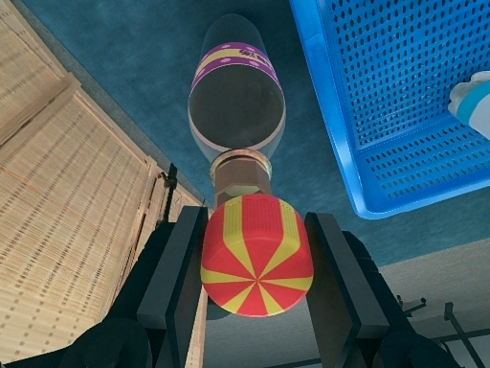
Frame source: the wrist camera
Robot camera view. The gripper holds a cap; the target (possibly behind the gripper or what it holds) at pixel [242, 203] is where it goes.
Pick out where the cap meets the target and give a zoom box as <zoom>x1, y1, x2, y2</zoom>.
<zoom>90, 68, 390, 368</zoom>
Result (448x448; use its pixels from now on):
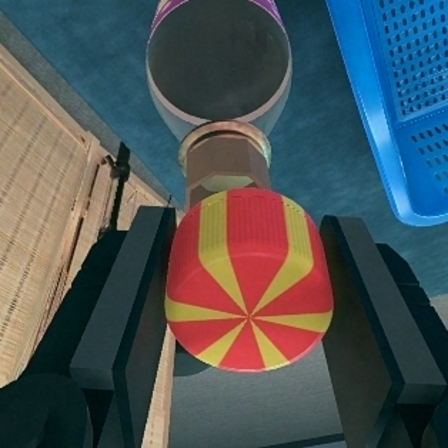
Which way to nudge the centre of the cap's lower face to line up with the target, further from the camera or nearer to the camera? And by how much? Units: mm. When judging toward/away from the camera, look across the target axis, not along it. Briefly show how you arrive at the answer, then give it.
Leading end at x=246, y=253, target at x=227, y=202
Gap along the axis ≈ 26.2 mm
Pushed straight on, it lands at x=238, y=169
Its miss has a component of 32.2 px nearer to the camera
Scale that way ≈ 2.53 px/mm
Offset = 32.2 / 2.53 = 12.7 mm
Final answer: 12.7 mm further
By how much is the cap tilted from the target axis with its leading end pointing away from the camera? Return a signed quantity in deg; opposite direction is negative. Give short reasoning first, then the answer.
If it were straight, the cap would be seen about 56° from end-on
It's seen about 36° from end-on
Its back end leans 56 - 36 = 20° nearer to the camera, so its leading end points further from the camera
Final answer: 20
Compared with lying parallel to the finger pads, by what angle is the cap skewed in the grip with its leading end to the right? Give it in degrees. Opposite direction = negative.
0
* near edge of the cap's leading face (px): x=243, y=187
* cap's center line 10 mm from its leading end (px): x=247, y=285
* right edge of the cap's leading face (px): x=320, y=249
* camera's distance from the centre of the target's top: 10.9 cm
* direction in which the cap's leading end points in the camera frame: [0.01, -0.41, 0.91]
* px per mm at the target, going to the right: 3.5
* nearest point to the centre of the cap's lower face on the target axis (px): x=232, y=285
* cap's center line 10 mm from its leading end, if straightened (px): x=250, y=296
